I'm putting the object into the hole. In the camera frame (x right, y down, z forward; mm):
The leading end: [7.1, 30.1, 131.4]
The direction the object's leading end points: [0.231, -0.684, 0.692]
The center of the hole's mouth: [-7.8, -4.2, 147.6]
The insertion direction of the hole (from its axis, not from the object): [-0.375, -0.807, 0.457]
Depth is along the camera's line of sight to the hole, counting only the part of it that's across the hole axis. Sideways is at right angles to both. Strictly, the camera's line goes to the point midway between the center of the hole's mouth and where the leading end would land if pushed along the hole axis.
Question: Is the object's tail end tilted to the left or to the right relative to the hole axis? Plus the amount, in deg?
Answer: Left, 31°

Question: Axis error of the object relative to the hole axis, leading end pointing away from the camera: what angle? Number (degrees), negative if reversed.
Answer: 24

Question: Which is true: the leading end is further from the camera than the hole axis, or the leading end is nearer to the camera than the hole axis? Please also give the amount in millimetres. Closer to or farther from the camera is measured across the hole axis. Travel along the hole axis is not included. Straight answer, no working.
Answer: Further, 2.7 mm

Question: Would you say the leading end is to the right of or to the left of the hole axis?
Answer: Left
